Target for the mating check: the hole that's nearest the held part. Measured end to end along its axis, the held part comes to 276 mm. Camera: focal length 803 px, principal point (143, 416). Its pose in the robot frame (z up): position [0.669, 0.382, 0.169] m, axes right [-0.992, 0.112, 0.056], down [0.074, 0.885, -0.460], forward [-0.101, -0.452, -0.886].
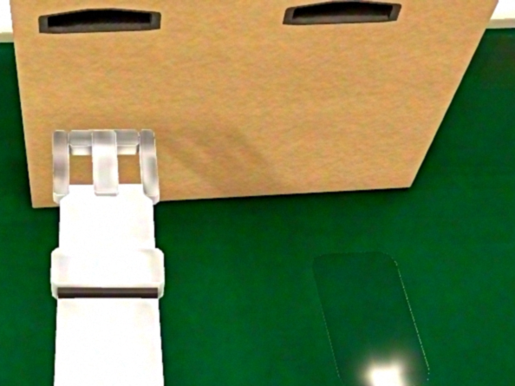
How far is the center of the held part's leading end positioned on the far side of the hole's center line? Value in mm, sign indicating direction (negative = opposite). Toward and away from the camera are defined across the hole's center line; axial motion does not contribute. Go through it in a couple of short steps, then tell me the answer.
Leading end at (104, 130), hole at (100, 20)
Gap along the axis ≈ 27.6 mm
Pushed straight in, it lands at (92, 39)
Its miss has a component of 17.7 px away from the camera
Scale that way ≈ 4.11 px/mm
Offset = 17.7 / 4.11 = 4.3 mm
Answer: 4.3

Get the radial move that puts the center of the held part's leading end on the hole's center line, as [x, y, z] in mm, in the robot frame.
[-1.5, 0.0, 4.5]

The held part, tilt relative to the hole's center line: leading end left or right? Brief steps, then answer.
Leading end at (104, 130)
50 mm back along its center line: (102, 338)
If it were straight, that would be at (130, 338)
The difference has a component of 27.4 px left
At about 5.75 px/mm, that's 27.4 / 5.75 = 4.8 mm
Its back end leans asin(4.8 / 50) = 6° that way, so its leading end points right
Answer: right

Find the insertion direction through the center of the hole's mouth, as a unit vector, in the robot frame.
[0.00, -1.00, 0.00]

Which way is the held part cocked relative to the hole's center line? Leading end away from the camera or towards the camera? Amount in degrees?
away, 1°

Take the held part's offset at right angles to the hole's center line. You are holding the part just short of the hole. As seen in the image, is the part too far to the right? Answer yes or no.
No

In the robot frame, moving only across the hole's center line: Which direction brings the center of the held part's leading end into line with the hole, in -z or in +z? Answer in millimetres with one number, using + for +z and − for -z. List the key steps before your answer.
Move right ≈ 2.1 mm, along [-0.99, 0.00, 0.12]
Move away from the camera ≈ -4.3 mm, along [-0.12, 0.00, -0.99]
z: 2.1 × 0.12 + -4.3 × -0.99 = 4.5 mm
Answer: 4.5

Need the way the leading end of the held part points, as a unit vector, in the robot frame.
[-0.10, -1.00, 0.00]
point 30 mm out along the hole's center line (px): (113, 121)
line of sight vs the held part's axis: 43°
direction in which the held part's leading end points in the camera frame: [-0.02, -0.89, 0.46]
